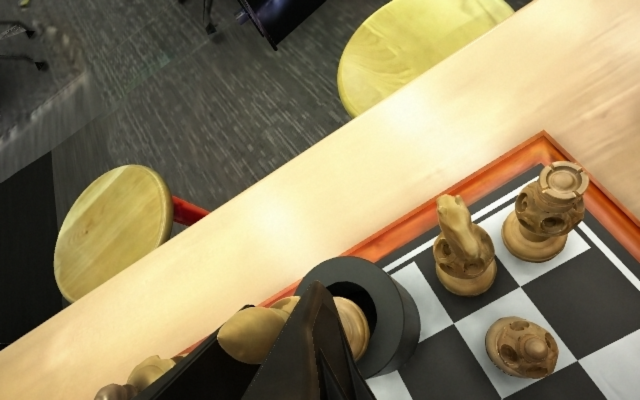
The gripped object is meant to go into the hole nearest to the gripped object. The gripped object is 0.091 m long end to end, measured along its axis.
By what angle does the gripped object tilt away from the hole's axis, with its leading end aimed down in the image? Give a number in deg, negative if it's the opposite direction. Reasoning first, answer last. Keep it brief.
Leading end at (337, 331)
50 mm back along its center line: (289, 335)
If it were straight, that would be at (287, 325)
The difference has a component of 10.1 px down in the image
At about 3.21 px/mm, that's 10.1 / 3.21 = 3.1 mm
Its tail end leans asin(3.1 / 50) = 4° that way, so its leading end points up in the image
=> -4
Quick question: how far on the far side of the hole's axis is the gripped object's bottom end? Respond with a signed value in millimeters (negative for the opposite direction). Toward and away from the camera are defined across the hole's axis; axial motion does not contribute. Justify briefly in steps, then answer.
Leading end at (337, 331), hole at (343, 315)
Gap along the axis ≈ 2.6 mm
Pushed straight in, it lands at (339, 331)
Its miss has a component of 1.8 px away from the camera
Scale that way ≈ 2.07 px/mm
Offset = 1.8 / 2.07 = 0.9 mm
=> 0.9
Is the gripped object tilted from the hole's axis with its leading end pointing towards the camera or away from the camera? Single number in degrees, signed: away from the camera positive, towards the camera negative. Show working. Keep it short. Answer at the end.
If it were straight, the gripped object would be seen about 19° from end-on
It's seen about 18° from end-on
Its tail end leans 19 - 18 = 1° towards the camera, so its leading end points away from the camera
=> 1
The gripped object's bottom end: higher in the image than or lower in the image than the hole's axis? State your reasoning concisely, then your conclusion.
Leading end at (337, 331), hole at (343, 315)
Gap along the axis ≈ 2.6 mm
Pushed straight in, it lands at (339, 331)
Its miss has a component of 16.5 px down in the image
Scale that way ≈ 2.29 px/mm
Offset = 16.5 / 2.29 = 7.2 mm
=> lower
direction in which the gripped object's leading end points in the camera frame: [0.35, 0.29, 0.89]
